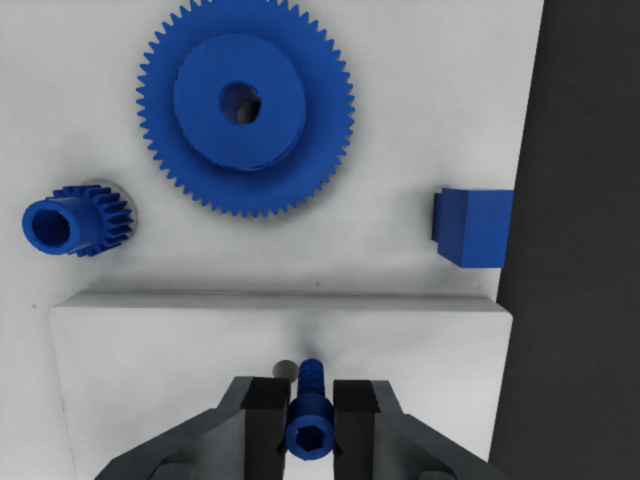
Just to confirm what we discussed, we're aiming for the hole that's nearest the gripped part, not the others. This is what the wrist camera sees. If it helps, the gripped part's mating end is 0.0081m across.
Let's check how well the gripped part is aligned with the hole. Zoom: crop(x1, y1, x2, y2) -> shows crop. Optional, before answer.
crop(230, 310, 390, 470)
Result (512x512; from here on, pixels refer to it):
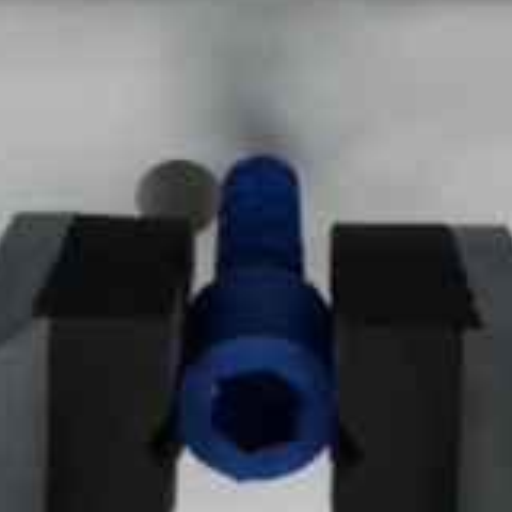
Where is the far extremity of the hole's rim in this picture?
(177, 237)
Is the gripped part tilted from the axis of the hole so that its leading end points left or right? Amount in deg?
Right, 1 deg
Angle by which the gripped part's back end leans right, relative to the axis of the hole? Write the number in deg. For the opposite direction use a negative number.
-1
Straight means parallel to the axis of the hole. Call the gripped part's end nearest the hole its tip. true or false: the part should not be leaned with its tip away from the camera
true
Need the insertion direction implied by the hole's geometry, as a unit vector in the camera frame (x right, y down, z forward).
[-0.03, -0.21, 0.98]
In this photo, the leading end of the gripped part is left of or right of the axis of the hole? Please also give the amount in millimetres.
Right, 8.3 mm
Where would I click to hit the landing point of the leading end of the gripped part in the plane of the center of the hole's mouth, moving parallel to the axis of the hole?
(259, 173)
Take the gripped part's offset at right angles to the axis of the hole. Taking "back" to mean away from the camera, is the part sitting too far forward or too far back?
too far forward
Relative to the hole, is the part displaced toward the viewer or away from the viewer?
Toward the viewer
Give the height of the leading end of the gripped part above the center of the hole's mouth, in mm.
2.5 mm
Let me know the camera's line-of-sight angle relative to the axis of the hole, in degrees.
36 deg
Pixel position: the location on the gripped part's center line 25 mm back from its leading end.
(257, 376)
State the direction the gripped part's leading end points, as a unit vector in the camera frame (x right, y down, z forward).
[-0.02, -0.17, 0.99]
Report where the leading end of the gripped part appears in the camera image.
(260, 188)
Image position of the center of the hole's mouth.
(179, 199)
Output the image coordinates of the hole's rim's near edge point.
(181, 161)
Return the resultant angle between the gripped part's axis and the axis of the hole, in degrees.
3 deg
